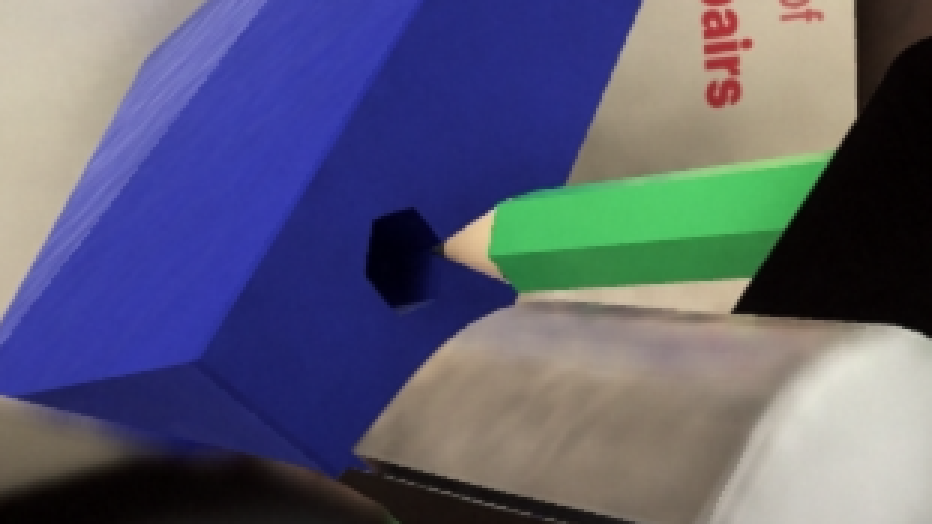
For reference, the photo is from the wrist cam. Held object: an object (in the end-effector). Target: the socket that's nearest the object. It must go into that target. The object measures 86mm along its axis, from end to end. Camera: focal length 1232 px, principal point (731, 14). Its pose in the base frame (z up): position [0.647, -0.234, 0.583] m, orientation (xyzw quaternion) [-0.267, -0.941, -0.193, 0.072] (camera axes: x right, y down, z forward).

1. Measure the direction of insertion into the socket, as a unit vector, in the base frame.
[0.83, 0.00, -0.56]
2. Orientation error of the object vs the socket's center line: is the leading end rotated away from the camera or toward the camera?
away
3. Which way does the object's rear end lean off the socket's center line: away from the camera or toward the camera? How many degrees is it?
8 degrees toward
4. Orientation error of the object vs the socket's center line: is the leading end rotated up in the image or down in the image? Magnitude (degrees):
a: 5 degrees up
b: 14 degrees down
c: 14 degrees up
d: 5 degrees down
a
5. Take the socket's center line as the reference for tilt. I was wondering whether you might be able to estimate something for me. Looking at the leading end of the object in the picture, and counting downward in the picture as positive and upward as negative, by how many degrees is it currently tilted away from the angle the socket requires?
-5°
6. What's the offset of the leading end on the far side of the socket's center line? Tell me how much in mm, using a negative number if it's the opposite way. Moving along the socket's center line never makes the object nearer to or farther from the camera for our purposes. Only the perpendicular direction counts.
1.8
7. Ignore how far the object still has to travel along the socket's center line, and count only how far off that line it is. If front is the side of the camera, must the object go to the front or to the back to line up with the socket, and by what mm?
To the front, 1.8 mm.
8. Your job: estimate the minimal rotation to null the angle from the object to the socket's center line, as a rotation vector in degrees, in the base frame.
[-1, -9, -1]
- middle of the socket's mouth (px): (405, 260)
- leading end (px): (432, 250)
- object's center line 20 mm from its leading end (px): (609, 232)
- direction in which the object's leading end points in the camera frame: [-0.77, 0.18, 0.61]
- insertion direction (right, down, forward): [-0.84, 0.26, 0.48]
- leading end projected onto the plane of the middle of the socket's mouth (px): (421, 253)
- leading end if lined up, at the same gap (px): (417, 257)
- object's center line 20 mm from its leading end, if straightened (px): (630, 204)
